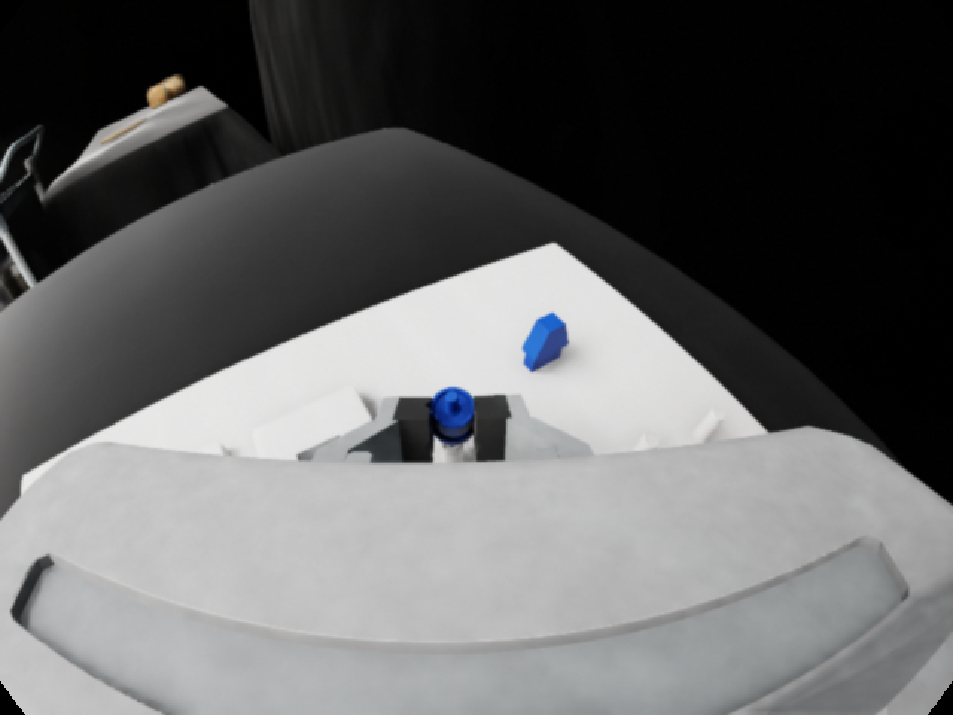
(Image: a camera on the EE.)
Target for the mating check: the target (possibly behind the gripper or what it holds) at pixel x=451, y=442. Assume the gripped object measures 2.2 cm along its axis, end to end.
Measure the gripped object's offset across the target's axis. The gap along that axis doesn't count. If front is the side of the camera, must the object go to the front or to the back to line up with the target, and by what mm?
To the back, 2.2 mm.
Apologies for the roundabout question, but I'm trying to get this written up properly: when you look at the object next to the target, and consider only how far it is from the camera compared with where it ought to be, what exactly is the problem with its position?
It's too close to the camera
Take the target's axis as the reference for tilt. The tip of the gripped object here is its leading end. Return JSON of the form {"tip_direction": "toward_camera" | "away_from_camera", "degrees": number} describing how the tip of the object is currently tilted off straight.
{"tip_direction": "away_from_camera", "degrees": 9}
